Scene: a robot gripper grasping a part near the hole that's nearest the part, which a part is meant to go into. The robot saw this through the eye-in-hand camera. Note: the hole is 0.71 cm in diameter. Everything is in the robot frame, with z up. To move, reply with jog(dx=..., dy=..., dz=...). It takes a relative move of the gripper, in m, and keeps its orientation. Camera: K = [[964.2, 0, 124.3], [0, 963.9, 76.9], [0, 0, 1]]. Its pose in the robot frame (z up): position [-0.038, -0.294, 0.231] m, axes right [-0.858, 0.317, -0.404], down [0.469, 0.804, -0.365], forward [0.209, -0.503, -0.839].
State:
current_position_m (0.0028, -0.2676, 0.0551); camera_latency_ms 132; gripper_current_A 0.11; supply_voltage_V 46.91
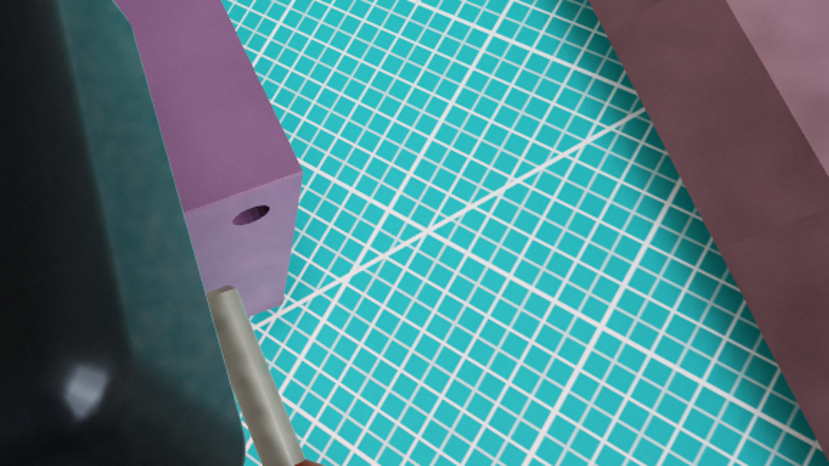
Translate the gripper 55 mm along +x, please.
jog(dx=0.0550, dy=0.0000, dz=0.0000)
